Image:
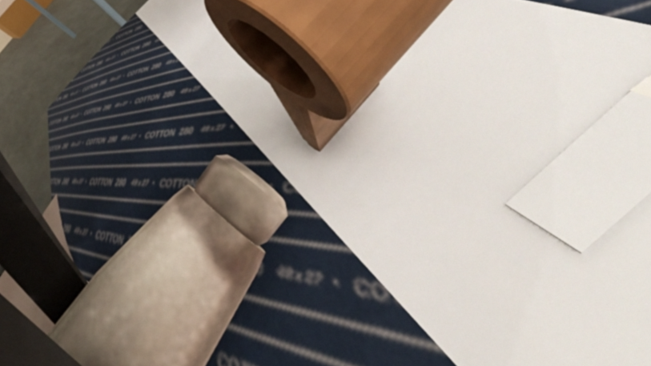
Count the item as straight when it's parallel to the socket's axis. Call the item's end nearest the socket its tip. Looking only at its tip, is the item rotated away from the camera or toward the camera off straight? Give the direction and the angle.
Away from the camera, 9°
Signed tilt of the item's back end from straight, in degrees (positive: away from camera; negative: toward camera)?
-9°
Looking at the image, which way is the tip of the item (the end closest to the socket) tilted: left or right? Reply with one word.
left
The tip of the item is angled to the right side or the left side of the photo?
It is angled to the left side.
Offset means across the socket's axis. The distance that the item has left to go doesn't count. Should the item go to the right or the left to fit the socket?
It should go to the left.
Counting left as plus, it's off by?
-16.8 mm
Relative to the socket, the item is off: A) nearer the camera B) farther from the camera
B
